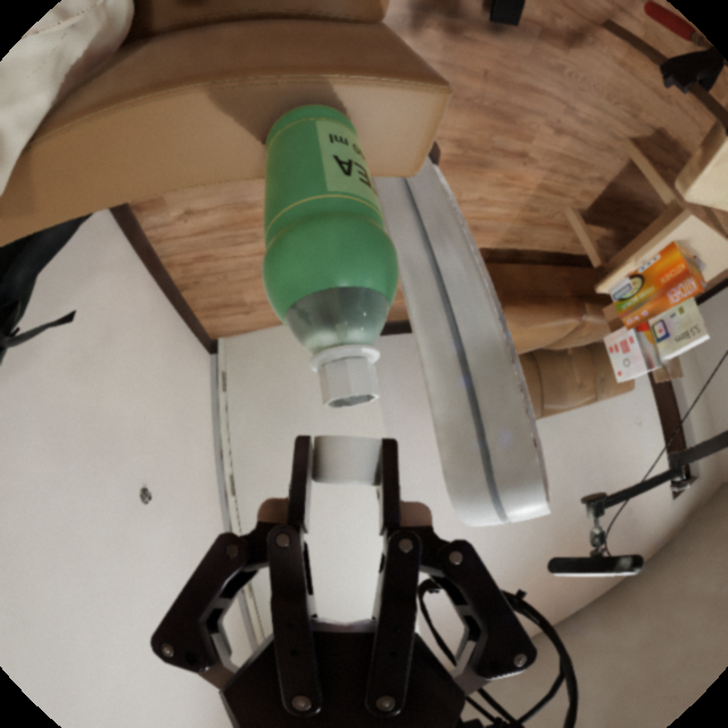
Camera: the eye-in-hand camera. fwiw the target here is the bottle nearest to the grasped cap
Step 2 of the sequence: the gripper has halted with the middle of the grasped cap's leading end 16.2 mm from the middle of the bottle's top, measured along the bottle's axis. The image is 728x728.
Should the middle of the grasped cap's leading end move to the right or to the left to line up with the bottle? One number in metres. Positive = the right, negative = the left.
0.0036

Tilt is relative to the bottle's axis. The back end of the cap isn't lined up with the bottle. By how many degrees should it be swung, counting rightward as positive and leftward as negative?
+12°

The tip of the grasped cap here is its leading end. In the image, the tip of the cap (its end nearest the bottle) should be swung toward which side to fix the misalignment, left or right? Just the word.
left

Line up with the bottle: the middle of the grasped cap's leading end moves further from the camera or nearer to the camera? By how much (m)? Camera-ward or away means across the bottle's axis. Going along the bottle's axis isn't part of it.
Can't tell exactly from this view: somewhere between 0.0100 m nearer and 0.0010 m further. I'd look again from closer, or from another side.

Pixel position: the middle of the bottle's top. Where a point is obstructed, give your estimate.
[351, 401]

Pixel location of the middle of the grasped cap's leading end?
[349, 439]

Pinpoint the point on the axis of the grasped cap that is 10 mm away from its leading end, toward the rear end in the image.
[348, 462]

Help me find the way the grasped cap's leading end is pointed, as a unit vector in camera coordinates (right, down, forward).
[0.04, -0.94, 0.33]

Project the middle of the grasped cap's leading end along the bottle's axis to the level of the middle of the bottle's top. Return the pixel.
[343, 403]

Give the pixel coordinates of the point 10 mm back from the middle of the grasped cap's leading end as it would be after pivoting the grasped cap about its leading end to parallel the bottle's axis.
[352, 462]
